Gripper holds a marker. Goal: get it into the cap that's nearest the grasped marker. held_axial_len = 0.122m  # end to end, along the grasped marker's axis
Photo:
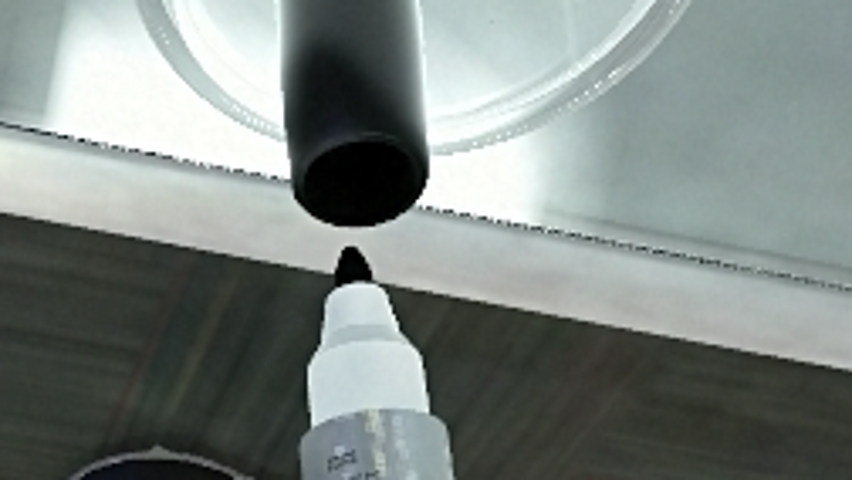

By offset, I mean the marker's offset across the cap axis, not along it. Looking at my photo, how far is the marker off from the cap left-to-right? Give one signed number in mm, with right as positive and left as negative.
-1.6 mm

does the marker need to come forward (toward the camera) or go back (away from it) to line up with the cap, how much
back, 1.6 mm

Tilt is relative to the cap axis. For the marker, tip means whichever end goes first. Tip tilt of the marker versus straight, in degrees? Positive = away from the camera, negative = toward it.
-11°

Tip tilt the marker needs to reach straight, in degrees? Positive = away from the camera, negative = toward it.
+11°

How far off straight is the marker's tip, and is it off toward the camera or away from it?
11°, toward the camera

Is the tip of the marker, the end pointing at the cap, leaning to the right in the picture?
No
